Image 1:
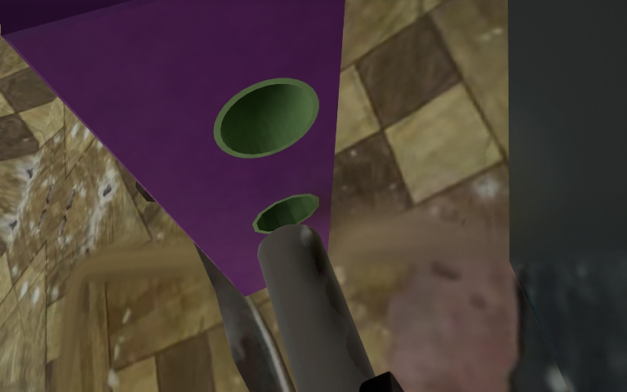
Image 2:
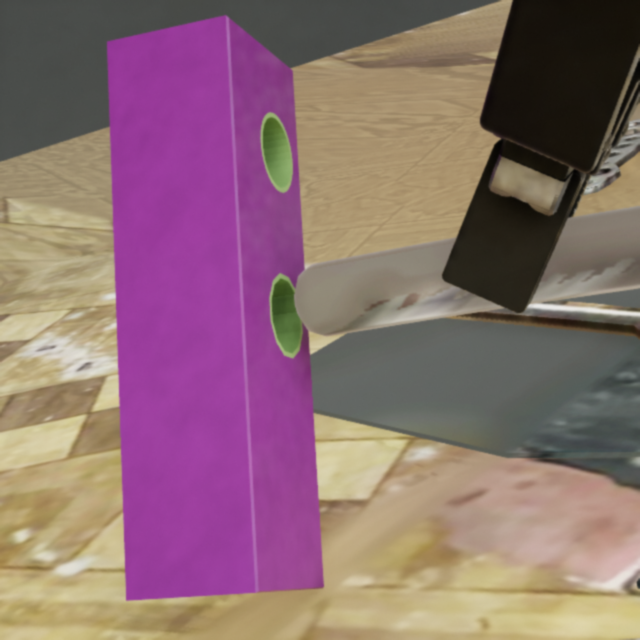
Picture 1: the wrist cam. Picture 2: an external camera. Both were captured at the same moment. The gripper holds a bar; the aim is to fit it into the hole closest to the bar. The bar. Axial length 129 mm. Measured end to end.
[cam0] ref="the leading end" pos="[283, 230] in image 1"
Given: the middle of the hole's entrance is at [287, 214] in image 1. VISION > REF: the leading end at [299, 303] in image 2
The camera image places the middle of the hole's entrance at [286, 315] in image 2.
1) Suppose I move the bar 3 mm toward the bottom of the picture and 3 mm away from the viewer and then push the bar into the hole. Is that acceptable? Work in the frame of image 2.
Not yet. Swing the bar's tail end 4° away from the viewer, pivoting on its leading end. Then make that move, and guide it straight in.
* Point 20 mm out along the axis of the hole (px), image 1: [311, 270]
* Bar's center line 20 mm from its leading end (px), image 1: [304, 291]
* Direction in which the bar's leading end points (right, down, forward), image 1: [-0.34, -0.83, 0.43]
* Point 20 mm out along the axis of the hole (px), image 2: [354, 306]
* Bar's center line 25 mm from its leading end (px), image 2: [384, 289]
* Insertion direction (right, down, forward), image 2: [-0.93, 0.12, 0.35]
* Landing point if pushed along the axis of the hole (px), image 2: [281, 305]
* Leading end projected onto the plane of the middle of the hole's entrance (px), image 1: [277, 215]

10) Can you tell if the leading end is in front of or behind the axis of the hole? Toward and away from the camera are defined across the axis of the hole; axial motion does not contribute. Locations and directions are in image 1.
In front

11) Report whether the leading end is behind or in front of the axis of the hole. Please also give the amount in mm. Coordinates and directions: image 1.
3 mm in front
